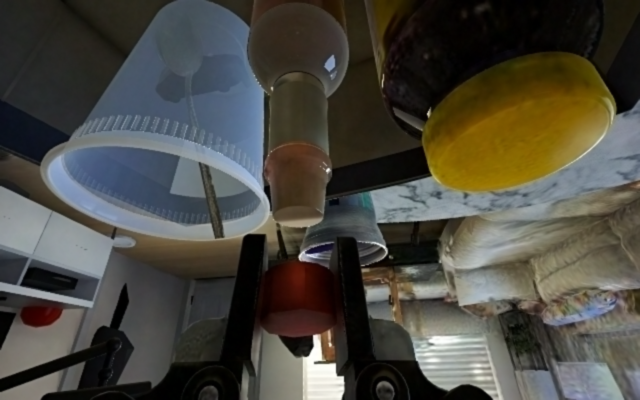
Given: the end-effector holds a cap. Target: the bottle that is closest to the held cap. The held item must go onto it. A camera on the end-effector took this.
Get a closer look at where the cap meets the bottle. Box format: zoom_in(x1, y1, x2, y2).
zoom_in(210, 170, 390, 350)
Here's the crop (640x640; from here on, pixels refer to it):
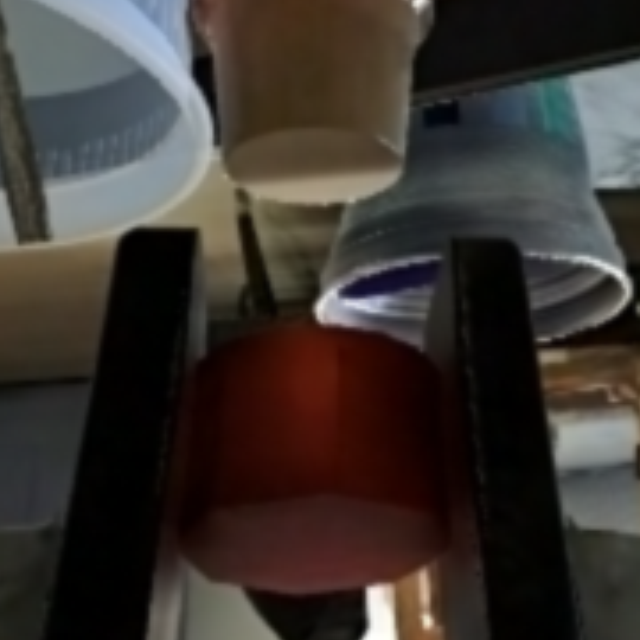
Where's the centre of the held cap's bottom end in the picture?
[314, 390]
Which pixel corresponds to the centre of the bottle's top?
[313, 169]
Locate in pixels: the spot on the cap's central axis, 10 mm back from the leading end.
[313, 495]
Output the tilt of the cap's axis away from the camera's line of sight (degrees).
63.1
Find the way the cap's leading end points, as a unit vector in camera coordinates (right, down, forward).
[-0.04, -0.74, 0.67]
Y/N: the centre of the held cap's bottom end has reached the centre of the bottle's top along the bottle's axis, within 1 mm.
No
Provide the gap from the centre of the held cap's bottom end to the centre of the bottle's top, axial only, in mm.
20.9
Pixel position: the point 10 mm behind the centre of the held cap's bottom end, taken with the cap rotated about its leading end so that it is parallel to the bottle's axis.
[313, 502]
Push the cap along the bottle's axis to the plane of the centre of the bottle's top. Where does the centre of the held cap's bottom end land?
[316, 188]
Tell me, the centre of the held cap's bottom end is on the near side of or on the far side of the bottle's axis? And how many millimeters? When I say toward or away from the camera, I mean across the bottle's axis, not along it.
4.7 mm to the far side
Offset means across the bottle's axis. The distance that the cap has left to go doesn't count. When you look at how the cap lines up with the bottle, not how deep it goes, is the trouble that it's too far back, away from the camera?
Yes
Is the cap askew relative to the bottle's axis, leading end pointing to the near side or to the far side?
Far side
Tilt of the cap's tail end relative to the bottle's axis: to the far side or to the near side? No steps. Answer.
Near side
